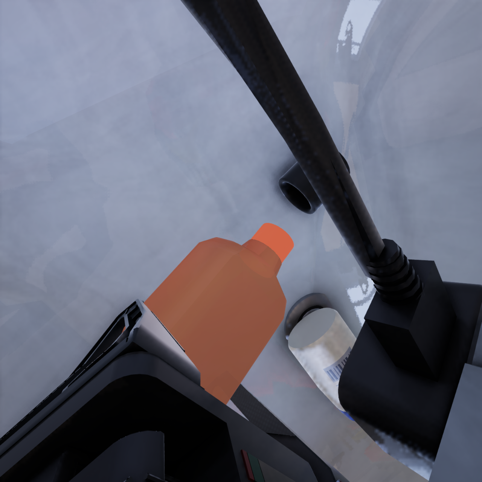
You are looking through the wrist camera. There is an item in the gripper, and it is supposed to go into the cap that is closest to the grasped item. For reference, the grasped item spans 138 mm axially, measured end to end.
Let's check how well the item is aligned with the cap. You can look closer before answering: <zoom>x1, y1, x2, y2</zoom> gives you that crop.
<zoom>140, 150, 340, 350</zoom>
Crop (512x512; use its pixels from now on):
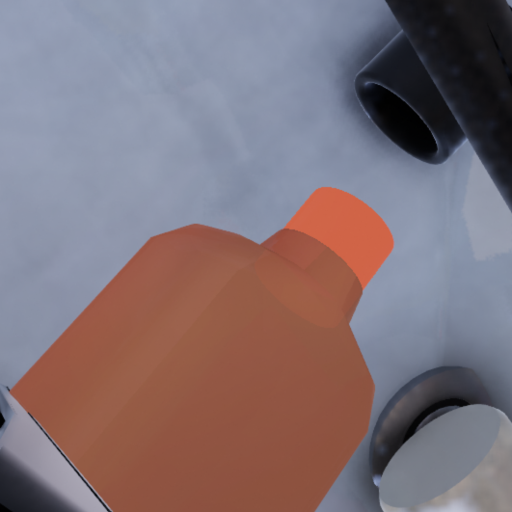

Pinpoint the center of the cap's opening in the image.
(397, 121)

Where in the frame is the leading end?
(352, 221)

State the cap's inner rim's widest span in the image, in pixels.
99 px

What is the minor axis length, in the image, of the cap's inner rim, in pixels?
34 px

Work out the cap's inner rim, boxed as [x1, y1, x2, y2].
[361, 83, 435, 157]

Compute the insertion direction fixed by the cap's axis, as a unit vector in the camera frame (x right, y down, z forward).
[0.71, -0.70, 0.08]

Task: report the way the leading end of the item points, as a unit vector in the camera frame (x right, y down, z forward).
[0.60, -0.72, 0.35]

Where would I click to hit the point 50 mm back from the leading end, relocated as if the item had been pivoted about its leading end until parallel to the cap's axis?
(200, 374)

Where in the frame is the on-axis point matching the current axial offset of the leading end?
(321, 198)

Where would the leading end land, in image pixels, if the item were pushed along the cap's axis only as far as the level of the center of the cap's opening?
(430, 142)

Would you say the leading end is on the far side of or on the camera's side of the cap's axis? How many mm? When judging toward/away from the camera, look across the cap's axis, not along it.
Camera's side, 6 mm

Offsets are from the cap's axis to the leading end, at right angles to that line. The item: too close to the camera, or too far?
Too close

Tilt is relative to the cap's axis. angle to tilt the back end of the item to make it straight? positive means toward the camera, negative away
-16°

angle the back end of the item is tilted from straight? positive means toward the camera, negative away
+16°

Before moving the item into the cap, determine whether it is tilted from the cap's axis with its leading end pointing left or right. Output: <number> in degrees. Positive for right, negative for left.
-6
